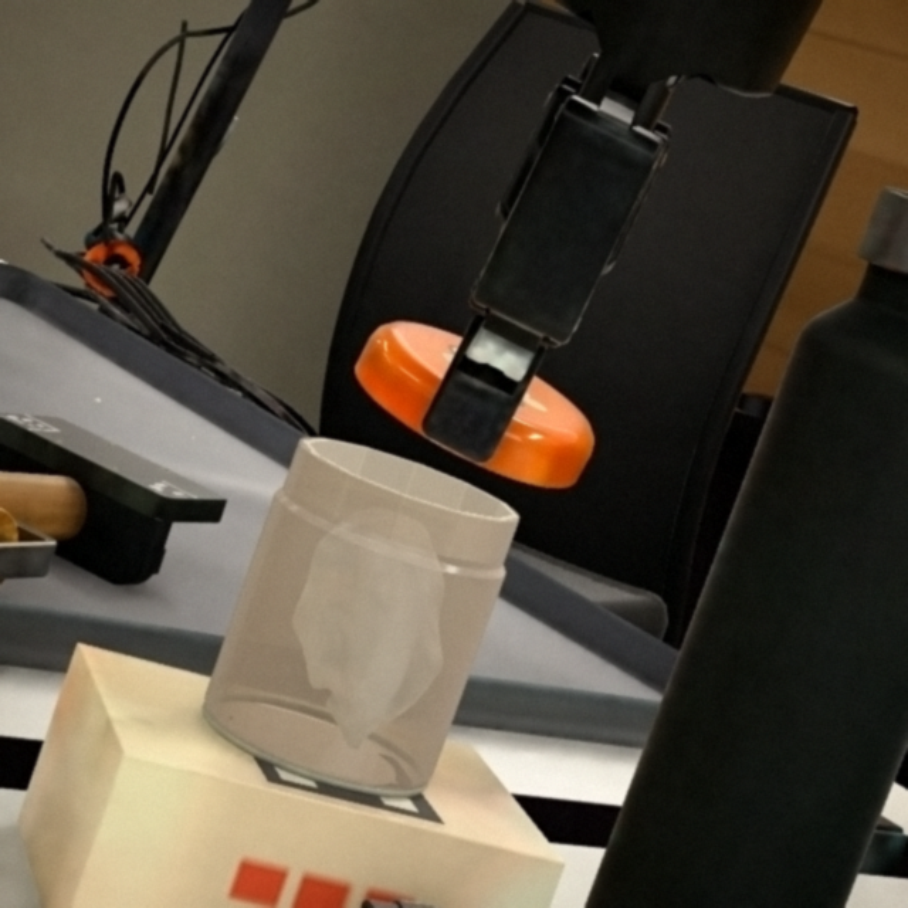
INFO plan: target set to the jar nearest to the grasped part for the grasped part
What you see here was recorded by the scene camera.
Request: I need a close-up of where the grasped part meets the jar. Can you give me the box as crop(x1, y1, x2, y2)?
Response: crop(140, 250, 640, 750)
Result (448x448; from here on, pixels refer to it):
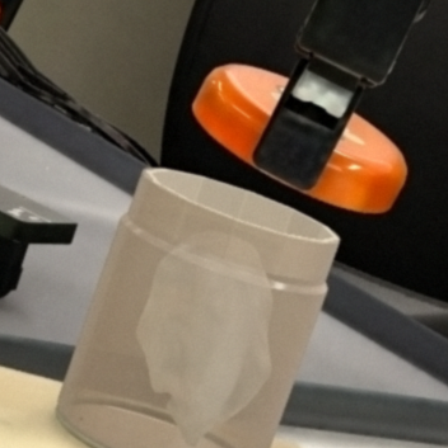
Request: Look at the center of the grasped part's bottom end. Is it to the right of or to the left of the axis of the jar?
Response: Right
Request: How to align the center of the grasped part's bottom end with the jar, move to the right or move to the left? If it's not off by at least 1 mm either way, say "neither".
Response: Left
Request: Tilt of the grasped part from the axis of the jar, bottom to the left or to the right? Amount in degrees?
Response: 8° left
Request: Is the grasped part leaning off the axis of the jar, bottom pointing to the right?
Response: No
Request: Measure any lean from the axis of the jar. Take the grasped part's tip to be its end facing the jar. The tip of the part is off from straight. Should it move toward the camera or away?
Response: toward
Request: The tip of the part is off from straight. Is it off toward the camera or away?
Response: away
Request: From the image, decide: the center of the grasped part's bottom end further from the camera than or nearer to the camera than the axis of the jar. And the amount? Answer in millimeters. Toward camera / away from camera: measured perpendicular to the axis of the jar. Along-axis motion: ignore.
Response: Unclear from this view: probably between 1.0 mm further and 13.0 mm further. I'd look again from closer, or from another side.
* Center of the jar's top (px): [242, 204]
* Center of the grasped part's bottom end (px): [292, 155]
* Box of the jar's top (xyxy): [147, 168, 336, 241]
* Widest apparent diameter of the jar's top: 200 px
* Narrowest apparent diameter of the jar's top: 31 px
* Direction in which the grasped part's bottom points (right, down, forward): [-0.45, 0.85, 0.26]
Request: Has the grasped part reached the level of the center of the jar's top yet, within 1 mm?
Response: No
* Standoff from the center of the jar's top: 19.3 mm
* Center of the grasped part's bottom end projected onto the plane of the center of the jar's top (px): [272, 211]
